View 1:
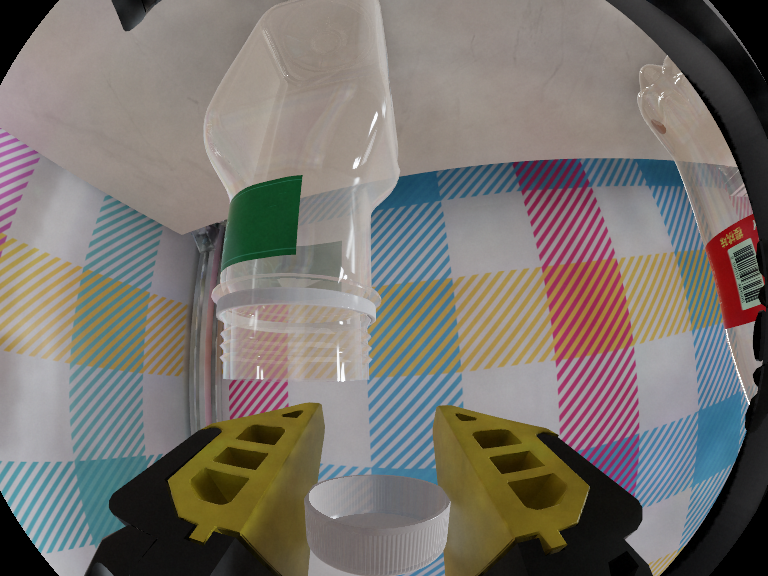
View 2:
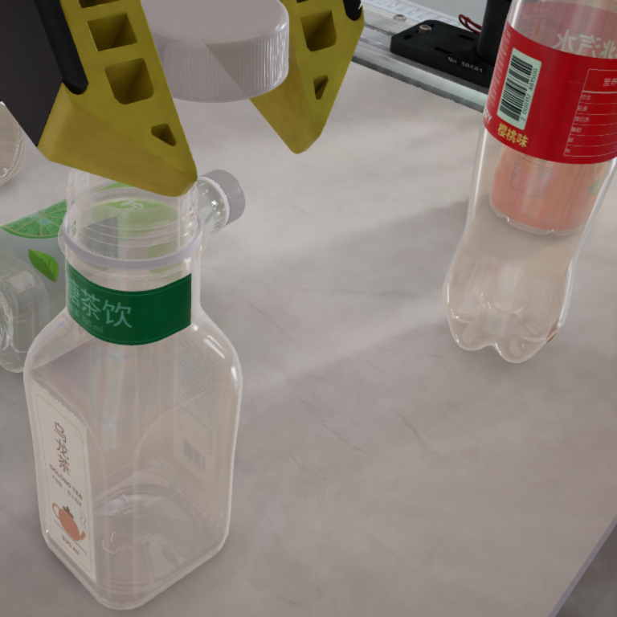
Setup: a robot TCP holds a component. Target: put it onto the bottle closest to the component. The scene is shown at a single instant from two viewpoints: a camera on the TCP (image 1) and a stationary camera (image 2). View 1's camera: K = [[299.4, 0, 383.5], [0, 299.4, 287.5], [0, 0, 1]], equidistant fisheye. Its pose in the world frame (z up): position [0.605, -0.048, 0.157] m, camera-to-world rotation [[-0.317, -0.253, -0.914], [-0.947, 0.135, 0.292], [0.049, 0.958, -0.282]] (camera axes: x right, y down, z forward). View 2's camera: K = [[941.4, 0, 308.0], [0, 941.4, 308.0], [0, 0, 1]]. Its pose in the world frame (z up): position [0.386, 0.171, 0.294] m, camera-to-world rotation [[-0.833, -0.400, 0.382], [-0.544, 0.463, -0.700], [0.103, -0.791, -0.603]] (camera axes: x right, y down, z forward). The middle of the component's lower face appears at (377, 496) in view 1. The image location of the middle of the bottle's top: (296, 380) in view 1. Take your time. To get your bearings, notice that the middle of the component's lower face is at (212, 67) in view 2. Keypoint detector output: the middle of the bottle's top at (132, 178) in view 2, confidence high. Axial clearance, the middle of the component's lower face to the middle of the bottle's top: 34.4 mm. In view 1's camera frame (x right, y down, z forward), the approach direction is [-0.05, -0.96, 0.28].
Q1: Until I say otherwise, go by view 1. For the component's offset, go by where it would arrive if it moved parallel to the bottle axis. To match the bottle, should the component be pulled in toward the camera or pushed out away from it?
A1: Pulled in
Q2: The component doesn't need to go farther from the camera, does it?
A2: No, it doesn't.
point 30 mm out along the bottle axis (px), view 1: (303, 495)
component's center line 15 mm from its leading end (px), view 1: (376, 538)
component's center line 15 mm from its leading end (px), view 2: (210, 12)
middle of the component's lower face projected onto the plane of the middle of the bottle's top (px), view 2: (207, 181)
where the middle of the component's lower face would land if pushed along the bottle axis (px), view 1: (371, 378)
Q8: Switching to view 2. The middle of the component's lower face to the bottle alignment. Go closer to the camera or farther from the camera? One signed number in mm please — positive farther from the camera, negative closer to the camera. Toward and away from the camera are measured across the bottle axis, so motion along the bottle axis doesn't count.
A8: 0
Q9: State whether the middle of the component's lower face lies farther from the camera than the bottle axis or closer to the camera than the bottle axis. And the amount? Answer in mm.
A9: 0 mm
